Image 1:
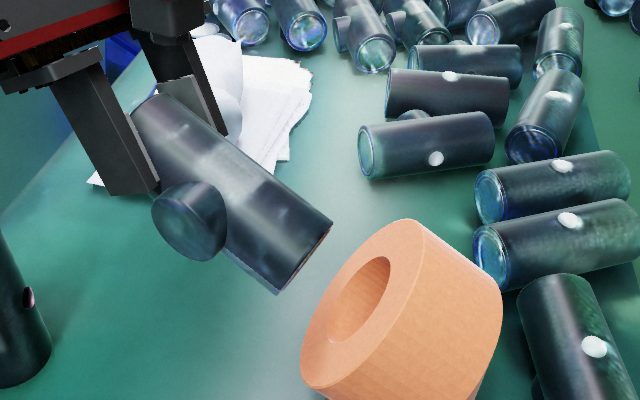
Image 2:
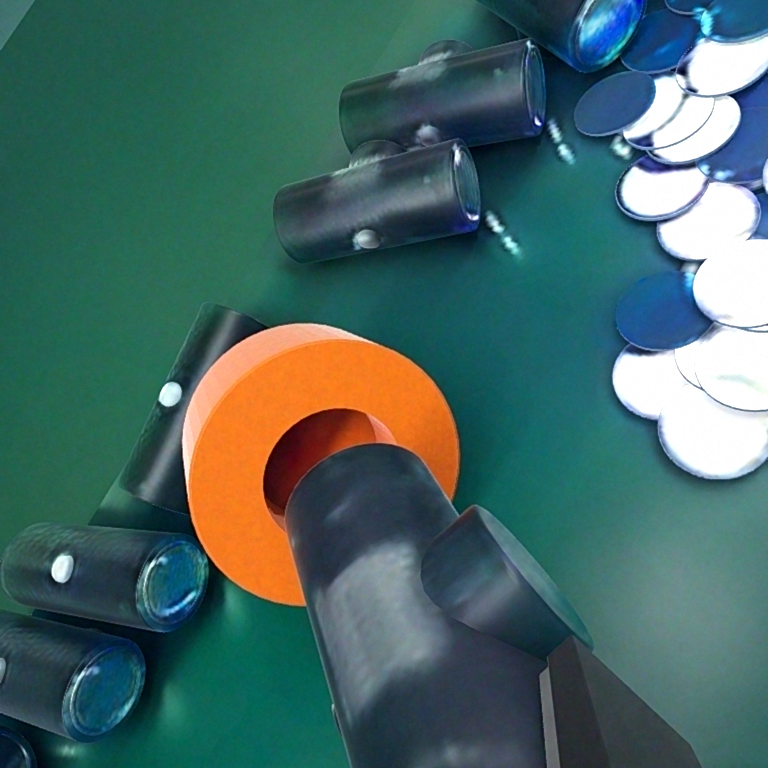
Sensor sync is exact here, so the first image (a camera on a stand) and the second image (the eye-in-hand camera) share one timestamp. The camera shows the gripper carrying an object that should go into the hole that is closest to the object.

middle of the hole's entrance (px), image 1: [357, 298]
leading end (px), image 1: [306, 260]
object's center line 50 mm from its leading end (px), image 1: [229, 199]
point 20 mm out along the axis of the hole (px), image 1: [327, 278]
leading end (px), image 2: [360, 504]
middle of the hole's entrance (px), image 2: [335, 478]
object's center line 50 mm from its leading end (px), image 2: [421, 639]
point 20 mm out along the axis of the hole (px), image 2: [351, 498]
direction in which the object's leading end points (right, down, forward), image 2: [-0.32, -0.48, 0.82]
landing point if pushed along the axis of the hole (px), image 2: [329, 465]
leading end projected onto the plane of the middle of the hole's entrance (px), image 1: [362, 298]
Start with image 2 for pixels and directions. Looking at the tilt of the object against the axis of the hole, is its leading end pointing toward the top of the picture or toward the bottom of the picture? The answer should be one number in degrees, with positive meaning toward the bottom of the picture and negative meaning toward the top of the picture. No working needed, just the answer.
-17
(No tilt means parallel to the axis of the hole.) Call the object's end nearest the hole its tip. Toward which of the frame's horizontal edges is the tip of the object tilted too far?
Toward the top edge
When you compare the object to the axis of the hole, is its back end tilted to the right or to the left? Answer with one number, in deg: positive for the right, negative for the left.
-1
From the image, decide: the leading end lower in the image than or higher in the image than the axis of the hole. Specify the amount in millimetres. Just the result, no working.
higher, 5.0 mm
